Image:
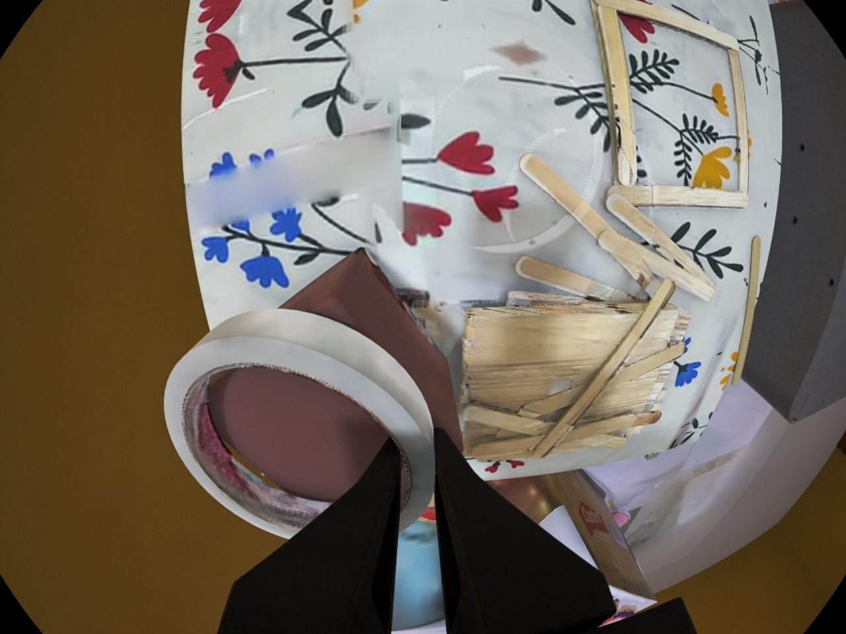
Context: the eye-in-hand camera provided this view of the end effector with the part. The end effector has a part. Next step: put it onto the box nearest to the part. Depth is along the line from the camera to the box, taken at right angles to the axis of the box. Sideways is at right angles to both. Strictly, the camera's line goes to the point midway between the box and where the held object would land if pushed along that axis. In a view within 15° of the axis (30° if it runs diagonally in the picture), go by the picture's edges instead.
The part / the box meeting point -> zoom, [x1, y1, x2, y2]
[160, 110, 650, 600]
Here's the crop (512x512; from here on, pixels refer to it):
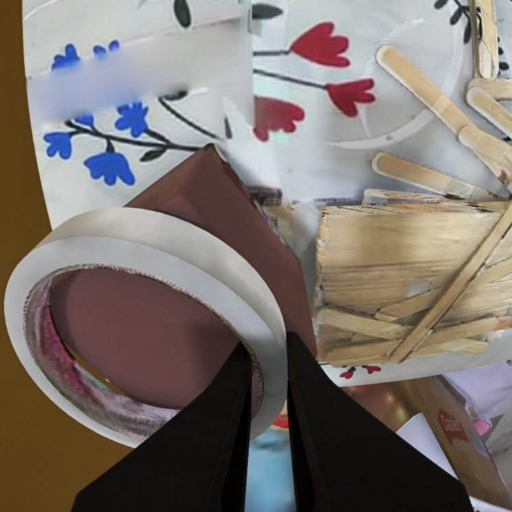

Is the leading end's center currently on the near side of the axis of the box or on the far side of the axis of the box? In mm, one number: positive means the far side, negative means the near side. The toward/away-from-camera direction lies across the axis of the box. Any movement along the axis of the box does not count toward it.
-0.5

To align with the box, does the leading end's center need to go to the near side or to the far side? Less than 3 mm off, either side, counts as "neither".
neither

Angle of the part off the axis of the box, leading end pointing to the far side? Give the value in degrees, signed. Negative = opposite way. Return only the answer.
0

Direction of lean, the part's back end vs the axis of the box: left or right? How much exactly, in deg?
left, 1°

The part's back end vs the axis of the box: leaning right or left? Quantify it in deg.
left, 1°

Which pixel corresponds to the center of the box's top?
(164, 341)

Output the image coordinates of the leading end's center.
(149, 340)

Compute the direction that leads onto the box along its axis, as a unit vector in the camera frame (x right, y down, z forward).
[-0.03, -0.41, 0.91]

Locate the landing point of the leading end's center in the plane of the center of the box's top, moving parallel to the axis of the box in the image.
(150, 336)

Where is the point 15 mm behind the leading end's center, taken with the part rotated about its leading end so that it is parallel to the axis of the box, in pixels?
(138, 372)
